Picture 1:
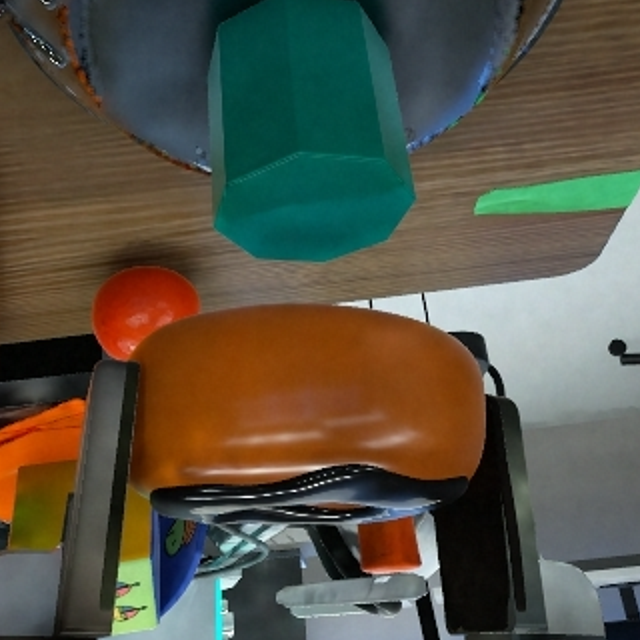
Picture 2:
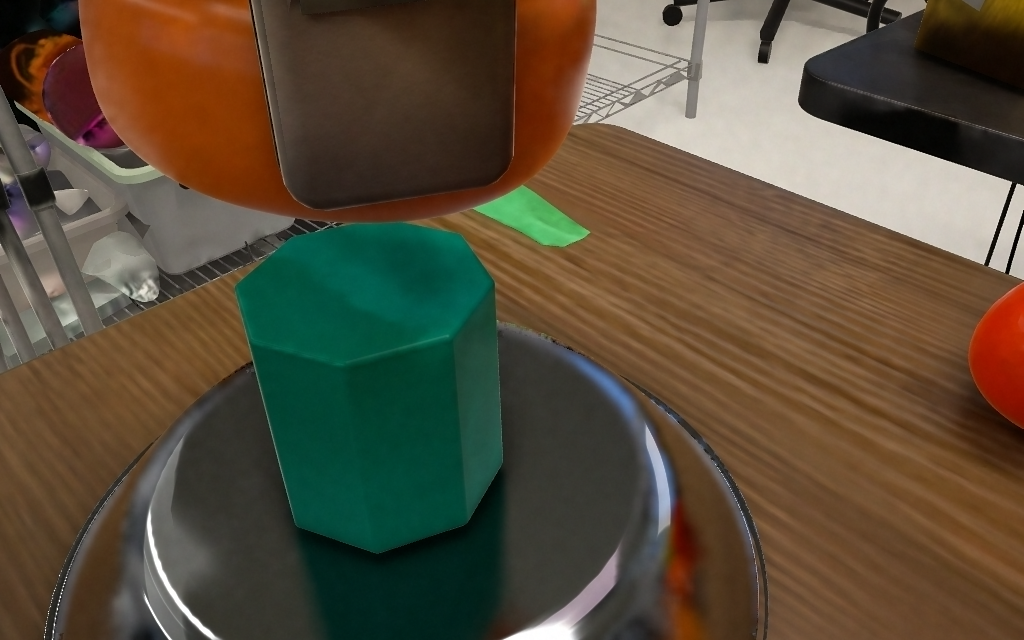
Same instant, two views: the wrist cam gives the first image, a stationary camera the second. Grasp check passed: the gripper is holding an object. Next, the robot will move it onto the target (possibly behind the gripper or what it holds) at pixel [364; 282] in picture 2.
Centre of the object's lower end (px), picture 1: (302, 351)
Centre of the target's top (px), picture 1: (313, 215)
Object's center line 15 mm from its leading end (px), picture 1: (300, 435)
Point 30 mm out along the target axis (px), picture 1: (328, 358)
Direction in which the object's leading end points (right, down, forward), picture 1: [0.02, -0.93, 0.37]
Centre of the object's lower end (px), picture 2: (350, 118)
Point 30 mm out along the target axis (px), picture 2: (336, 95)
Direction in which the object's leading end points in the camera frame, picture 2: [-0.09, 0.78, 0.62]
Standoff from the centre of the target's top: 28.4 mm
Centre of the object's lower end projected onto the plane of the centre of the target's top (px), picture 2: (375, 296)
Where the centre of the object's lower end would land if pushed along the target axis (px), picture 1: (290, 215)

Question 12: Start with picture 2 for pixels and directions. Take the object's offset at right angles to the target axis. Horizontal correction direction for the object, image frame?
left

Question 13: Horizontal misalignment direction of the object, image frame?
right

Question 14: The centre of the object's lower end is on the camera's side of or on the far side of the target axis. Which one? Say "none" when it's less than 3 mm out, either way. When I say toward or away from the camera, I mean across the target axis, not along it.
Camera's side

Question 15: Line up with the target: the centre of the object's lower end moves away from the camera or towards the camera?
Away

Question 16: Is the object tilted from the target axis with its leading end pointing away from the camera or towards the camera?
Away

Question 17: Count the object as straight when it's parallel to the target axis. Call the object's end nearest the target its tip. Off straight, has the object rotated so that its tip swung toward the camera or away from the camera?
Away from the camera

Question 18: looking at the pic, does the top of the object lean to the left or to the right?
right
